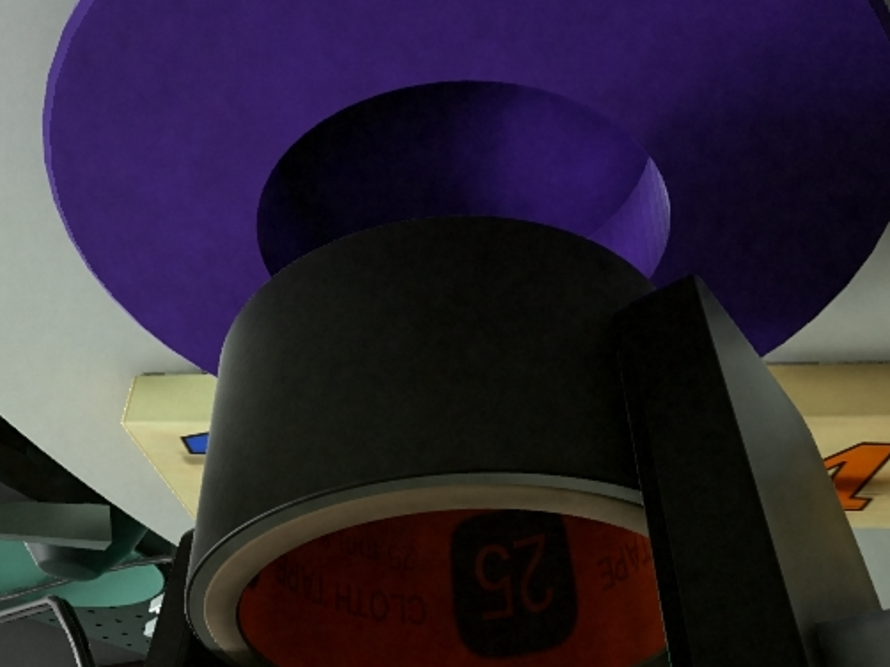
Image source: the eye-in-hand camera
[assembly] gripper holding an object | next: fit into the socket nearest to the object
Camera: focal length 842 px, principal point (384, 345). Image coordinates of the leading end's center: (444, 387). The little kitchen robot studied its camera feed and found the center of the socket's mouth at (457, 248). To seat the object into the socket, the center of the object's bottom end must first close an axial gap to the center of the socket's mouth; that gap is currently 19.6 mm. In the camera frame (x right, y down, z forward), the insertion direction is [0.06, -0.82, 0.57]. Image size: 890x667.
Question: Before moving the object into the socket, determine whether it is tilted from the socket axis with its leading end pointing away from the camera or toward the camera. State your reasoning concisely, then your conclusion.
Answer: Leading end at (444, 387)
20 mm back along its center line: (455, 566)
If it were straight, that would be at (440, 576)
The difference has a component of 9.2 px toward the camera
At about 3.98 px/mm, that's 9.2 / 3.98 = 2.3 mm
Its rear end leans asin(2.3 / 20) = 7° that way, so its leading end points away from the camera
Answer: away

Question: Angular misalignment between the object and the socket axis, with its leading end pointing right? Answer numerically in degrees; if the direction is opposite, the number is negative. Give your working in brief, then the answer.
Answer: Leading end at (444, 387)
20 mm back along its center line: (455, 566)
If it were straight, that would be at (440, 576)
The difference has a component of 15.4 px right
At about 11.35 px/mm, that's 15.4 / 11.35 = 1.4 mm
Its rear end leans asin(1.4 / 20) = 4° that way, so its leading end points left
Answer: -4

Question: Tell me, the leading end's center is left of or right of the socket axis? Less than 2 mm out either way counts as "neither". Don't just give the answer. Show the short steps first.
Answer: Leading end at (444, 387), socket at (457, 248)
Gap along the axis ≈ 19.6 mm
Pushed straight in, it lands at (448, 243)
Its miss has a component of 9.1 px left
Scale that way ≈ 8.6 px/mm
Offset = 9.1 / 8.6 = 1.1 mm
Answer: neither

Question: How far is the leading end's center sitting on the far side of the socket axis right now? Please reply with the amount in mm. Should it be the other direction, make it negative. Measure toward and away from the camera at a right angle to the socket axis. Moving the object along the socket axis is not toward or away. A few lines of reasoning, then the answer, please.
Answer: Leading end at (444, 387), socket at (457, 248)
Gap along the axis ≈ 19.6 mm
Pushed straight in, it lands at (448, 243)
Its miss has a component of 4.3 px toward the camera
Scale that way ≈ 5.74 px/mm
Offset = 4.3 / 5.74 = 0.7 mm
Answer: -0.7
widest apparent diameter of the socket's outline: 413 px
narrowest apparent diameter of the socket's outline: 279 px
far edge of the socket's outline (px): (454, 362)
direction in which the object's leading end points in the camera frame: [0.00, -0.75, 0.66]
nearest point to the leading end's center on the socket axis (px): (455, 391)
